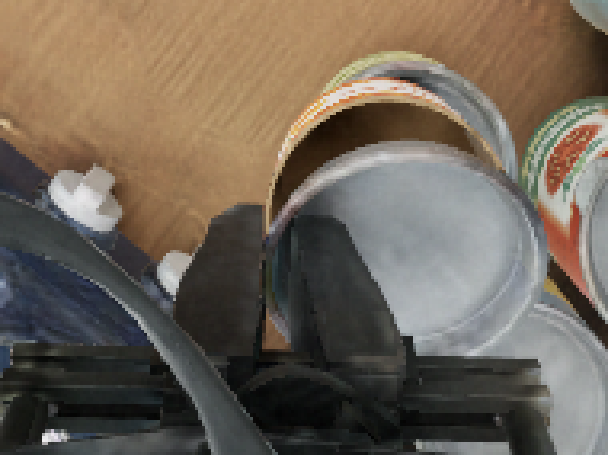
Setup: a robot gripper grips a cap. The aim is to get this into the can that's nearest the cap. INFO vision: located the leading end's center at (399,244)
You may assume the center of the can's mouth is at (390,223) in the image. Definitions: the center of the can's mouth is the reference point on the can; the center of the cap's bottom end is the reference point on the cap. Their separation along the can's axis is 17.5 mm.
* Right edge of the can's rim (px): (514,224)
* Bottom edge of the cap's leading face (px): (391,339)
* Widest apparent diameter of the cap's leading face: 253 px
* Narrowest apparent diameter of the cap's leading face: 197 px
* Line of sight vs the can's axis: 15°
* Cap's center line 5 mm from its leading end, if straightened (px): (400,250)
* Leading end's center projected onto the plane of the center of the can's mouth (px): (393,225)
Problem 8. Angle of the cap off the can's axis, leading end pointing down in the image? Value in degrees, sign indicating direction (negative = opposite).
-27
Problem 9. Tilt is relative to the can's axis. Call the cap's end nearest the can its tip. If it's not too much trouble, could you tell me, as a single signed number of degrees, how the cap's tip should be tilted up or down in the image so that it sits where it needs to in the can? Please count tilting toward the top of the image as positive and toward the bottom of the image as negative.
-27°
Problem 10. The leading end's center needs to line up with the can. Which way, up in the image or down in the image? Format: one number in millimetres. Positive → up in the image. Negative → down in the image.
0.5
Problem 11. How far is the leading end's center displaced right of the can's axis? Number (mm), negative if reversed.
0.8
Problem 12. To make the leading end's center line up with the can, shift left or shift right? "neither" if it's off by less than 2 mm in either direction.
neither
